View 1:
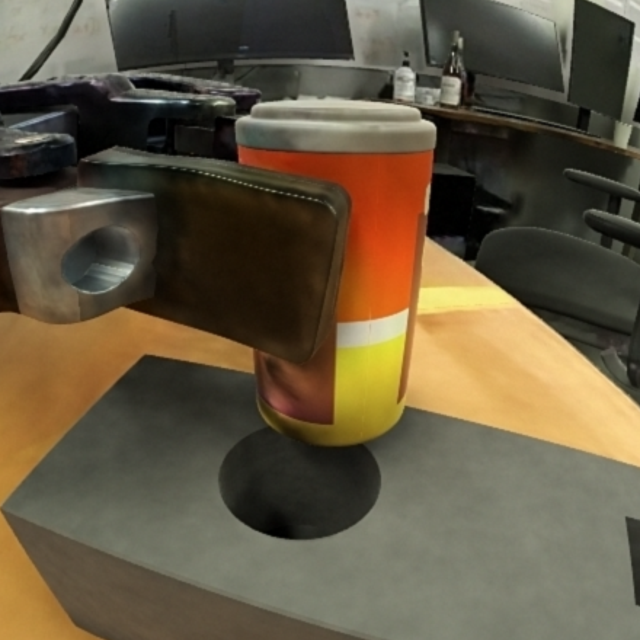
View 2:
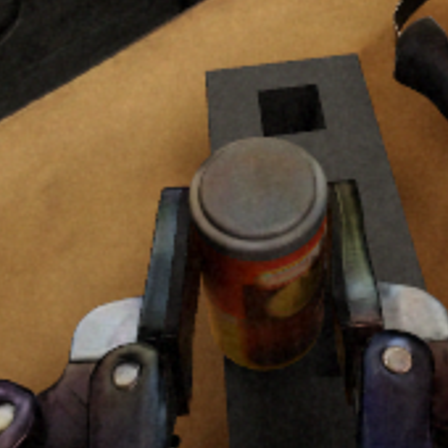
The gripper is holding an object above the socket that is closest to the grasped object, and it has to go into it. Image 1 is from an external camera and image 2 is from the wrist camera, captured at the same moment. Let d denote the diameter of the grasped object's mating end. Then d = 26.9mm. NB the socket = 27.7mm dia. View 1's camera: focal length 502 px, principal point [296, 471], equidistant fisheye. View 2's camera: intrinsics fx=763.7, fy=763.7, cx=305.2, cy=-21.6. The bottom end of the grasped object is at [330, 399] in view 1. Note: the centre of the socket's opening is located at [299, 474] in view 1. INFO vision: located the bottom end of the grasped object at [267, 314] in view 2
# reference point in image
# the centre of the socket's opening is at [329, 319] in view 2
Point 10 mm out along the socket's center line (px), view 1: [300, 428]
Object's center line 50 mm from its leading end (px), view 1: [335, 109]
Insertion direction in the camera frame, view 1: [-0.01, 0.71, 0.71]
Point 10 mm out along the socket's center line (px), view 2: [329, 297]
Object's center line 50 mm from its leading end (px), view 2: [258, 186]
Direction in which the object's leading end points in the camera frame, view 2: [0.00, 0.78, 0.63]
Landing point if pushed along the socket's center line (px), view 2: [268, 326]
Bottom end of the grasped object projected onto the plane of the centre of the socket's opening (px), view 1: [329, 422]

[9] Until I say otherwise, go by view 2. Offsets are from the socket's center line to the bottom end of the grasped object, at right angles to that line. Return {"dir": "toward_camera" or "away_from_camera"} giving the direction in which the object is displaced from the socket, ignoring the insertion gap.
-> {"dir": "toward_camera"}

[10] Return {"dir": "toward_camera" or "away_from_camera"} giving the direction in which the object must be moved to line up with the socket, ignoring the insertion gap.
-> {"dir": "away_from_camera"}

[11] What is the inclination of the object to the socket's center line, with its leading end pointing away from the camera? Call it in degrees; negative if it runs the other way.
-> 1

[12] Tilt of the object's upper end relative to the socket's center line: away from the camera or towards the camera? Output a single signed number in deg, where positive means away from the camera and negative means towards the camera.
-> -1
